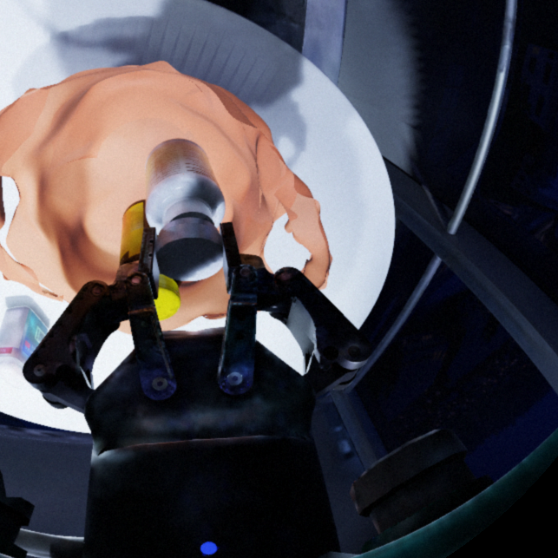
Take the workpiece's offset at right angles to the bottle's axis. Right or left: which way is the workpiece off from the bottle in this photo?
It's off to the left.
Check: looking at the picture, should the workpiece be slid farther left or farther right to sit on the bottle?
Farther right
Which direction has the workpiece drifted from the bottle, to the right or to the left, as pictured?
It has drifted to the left.
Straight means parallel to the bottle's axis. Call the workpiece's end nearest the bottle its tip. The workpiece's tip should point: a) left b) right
a
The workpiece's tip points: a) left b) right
b
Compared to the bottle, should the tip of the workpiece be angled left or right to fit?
Left.
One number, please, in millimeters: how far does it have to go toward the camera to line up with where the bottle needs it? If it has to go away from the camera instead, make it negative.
-6 mm
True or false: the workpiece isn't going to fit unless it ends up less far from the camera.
False
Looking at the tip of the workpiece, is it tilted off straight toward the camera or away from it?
Toward
